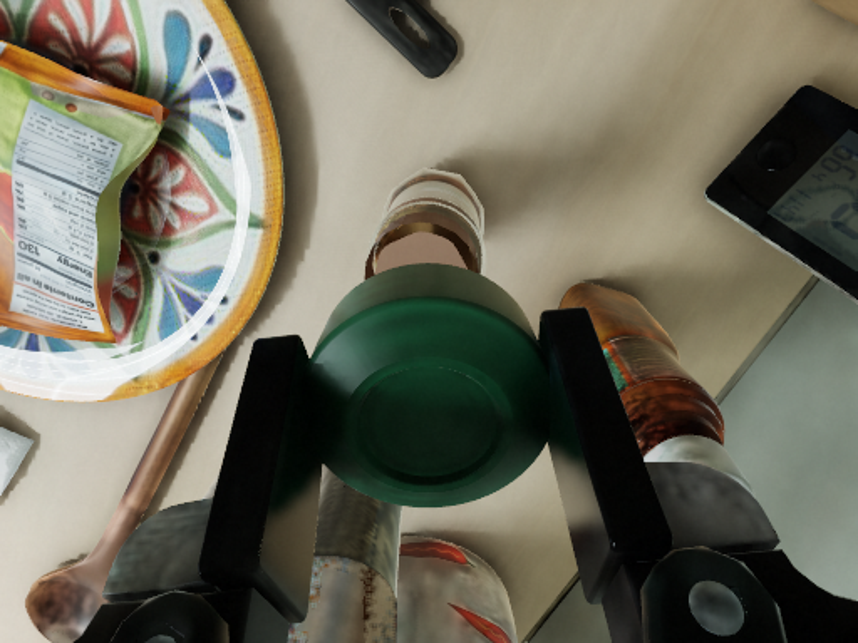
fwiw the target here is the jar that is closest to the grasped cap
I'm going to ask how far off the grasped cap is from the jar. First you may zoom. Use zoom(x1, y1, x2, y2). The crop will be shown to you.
zoom(230, 120, 640, 530)
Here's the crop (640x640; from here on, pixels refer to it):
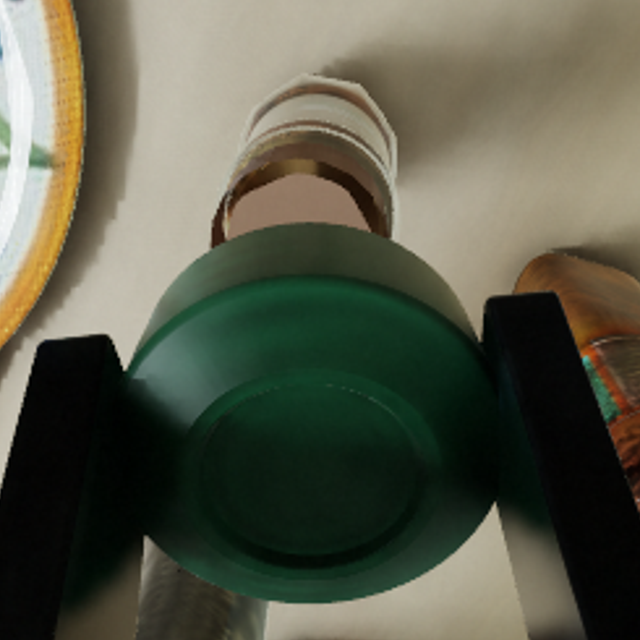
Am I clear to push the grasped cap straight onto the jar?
Not yet. Swing the grasped cap's tail end 4 deg left and 4 deg towards the camera, pivoting on its leading end. Move the grasped cap 5 mm left and 6 mm away from the camera. Then slide it straight on.
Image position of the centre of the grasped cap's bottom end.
(309, 378)
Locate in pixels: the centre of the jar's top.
(297, 248)
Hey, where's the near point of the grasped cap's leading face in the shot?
(337, 222)
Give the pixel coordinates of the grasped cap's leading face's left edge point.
(140, 357)
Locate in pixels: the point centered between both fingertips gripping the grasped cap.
(302, 364)
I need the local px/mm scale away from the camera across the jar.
4.8
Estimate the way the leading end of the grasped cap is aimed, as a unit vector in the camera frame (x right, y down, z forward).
[0.00, -0.46, 0.89]
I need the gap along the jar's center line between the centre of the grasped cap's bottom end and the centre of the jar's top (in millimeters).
66 mm
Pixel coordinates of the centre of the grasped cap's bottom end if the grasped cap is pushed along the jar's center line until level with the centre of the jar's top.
(326, 224)
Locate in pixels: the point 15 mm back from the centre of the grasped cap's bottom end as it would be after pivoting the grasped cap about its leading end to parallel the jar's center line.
(301, 444)
